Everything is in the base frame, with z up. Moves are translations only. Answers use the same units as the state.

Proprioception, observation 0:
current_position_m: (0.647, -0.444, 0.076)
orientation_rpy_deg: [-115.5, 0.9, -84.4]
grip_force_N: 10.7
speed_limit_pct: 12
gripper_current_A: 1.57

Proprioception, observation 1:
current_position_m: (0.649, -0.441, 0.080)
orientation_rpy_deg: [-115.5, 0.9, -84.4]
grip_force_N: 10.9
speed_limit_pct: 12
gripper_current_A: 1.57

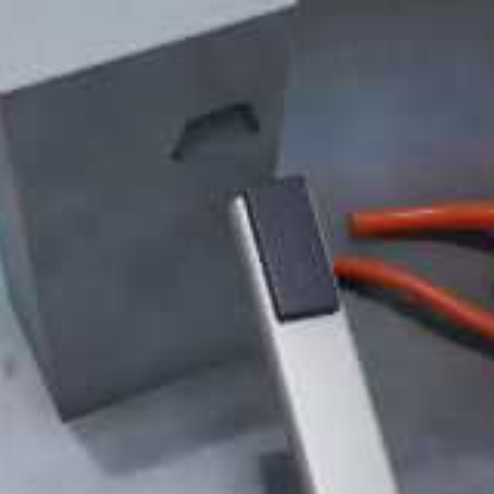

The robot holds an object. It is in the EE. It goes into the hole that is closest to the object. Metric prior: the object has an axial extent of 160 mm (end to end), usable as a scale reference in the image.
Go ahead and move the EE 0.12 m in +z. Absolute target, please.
(0.649, -0.441, 0.200)

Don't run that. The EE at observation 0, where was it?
(0.647, -0.444, 0.076)
